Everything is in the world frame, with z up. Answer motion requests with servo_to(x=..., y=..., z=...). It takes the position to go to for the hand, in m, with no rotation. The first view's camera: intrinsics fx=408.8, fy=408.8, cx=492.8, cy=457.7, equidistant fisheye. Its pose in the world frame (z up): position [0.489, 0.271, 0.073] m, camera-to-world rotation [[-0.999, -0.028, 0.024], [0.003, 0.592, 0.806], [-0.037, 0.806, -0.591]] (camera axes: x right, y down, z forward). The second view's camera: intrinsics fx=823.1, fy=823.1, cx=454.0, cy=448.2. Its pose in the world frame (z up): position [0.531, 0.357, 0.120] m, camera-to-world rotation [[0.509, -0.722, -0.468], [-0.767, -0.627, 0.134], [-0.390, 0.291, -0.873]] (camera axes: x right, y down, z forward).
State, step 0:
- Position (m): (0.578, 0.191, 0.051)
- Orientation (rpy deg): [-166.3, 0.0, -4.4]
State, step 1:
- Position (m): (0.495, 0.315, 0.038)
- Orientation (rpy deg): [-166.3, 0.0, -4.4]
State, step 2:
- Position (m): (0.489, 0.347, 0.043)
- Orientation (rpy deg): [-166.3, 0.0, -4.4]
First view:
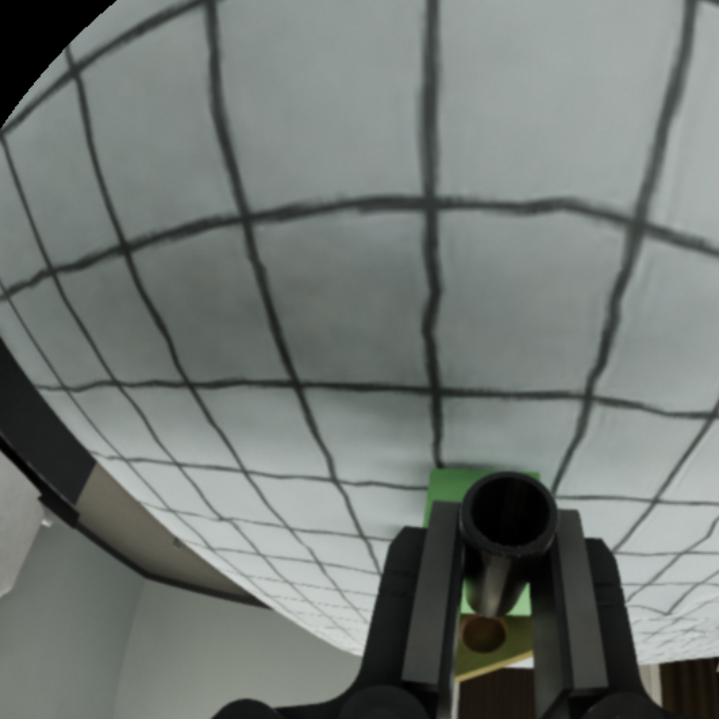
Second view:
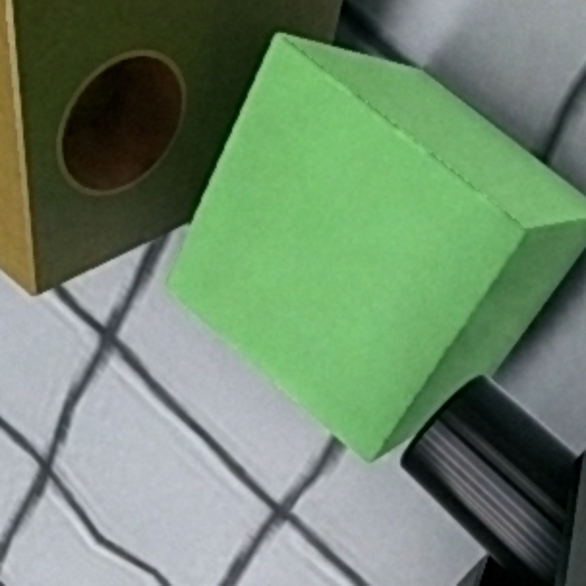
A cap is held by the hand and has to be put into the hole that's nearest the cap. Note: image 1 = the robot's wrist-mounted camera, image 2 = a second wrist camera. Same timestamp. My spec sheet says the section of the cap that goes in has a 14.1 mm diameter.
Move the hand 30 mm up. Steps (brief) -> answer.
Now at (0.489, 0.347, 0.043)
Move by (0.000, 0.000, 0.030)
x: 0.489 + 0.000 = 0.489
y: 0.347 + 0.000 = 0.347
z: 0.043 + 0.030 = 0.073
=> servo_to(x=0.489, y=0.347, z=0.073)

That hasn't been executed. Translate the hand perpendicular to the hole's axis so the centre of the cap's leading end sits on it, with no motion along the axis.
servo_to(x=0.492, y=0.347, z=0.043)

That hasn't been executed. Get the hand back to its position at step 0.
servo_to(x=0.578, y=0.191, z=0.051)

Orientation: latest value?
[-166.3, 0.0, -4.4]
